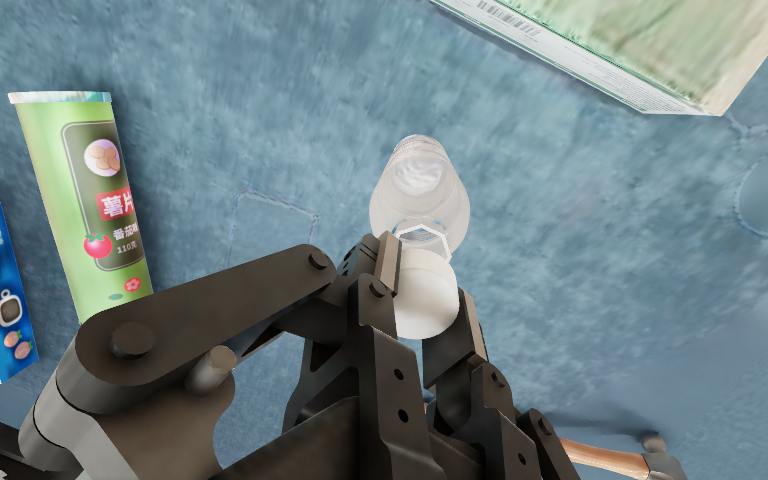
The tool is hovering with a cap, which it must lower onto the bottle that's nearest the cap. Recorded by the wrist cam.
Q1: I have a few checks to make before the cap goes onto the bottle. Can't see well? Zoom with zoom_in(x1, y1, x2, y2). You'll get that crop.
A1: zoom_in(340, 190, 490, 340)
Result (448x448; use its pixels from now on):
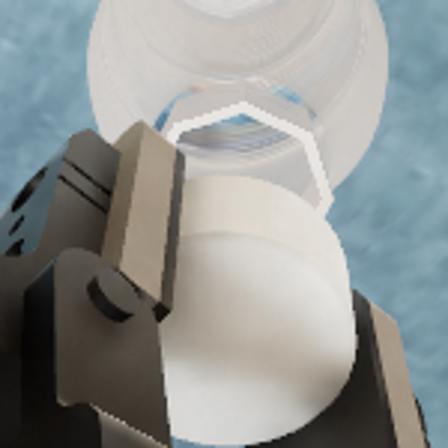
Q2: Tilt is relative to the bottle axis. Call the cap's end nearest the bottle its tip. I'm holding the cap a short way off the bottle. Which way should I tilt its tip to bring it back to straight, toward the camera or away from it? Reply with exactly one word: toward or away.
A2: away
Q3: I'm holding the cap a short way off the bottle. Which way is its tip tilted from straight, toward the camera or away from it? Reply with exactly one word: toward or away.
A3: toward
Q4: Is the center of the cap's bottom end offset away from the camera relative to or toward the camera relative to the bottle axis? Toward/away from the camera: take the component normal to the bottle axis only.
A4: away
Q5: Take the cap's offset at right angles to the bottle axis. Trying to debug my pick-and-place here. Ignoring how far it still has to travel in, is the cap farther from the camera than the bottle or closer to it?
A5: Farther
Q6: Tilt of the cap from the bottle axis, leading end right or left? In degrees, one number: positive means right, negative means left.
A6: 1
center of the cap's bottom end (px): [224, 281]
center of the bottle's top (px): [236, 193]
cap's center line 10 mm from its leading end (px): [223, 328]
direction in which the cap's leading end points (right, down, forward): [0.08, -0.46, 0.89]
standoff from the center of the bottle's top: 10.4 mm
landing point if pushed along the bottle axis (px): [224, 248]
